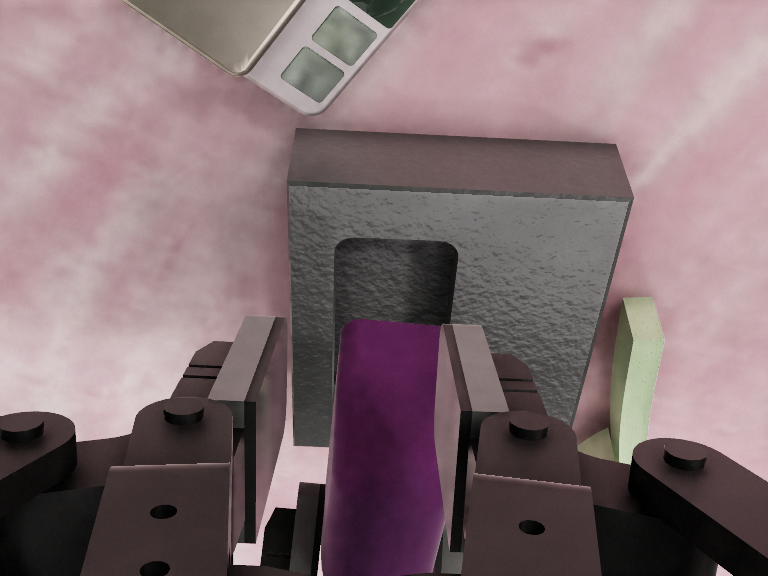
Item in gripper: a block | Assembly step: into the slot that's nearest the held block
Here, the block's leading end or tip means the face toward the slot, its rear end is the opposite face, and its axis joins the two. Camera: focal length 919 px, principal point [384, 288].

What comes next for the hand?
Turn the block 3.2° counterclockwise, as seen from its rear end. Move the block 2 mm closer to the camera. Then slide it straight in.
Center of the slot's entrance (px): [390, 339]
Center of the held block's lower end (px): [388, 416]
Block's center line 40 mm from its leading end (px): [383, 556]
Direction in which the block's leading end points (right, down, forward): [0.03, -0.64, 0.77]
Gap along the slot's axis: 26 mm
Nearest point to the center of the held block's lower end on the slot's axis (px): [389, 411]
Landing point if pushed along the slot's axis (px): [389, 343]
